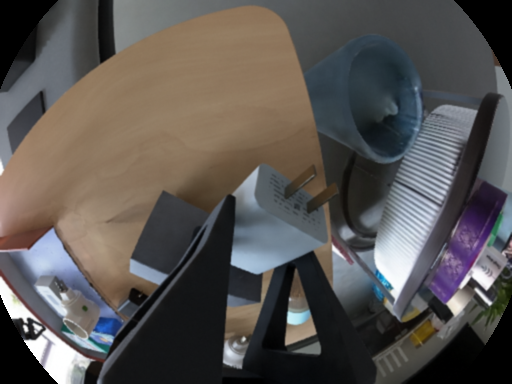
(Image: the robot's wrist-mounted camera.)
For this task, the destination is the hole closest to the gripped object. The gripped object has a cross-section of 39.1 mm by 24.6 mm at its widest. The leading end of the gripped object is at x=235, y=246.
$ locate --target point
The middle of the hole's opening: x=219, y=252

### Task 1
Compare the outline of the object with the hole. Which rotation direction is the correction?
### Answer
Counterclockwise
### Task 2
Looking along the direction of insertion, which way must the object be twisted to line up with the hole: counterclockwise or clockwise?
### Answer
counterclockwise
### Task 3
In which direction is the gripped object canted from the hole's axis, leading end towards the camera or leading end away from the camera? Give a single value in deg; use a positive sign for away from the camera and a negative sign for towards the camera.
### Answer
-0.5
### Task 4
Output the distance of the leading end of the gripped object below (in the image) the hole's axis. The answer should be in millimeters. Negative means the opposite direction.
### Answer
2.2
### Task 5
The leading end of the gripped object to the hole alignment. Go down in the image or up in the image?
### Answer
up
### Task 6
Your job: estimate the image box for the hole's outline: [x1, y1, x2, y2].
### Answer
[185, 223, 247, 279]
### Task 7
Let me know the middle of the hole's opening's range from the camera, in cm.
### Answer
12.3 cm
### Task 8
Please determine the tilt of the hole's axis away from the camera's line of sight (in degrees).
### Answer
31.9°
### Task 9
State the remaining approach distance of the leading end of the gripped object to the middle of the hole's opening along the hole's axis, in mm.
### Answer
17.5 mm
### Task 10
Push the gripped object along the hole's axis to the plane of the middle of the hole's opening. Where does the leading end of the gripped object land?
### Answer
x=221, y=255
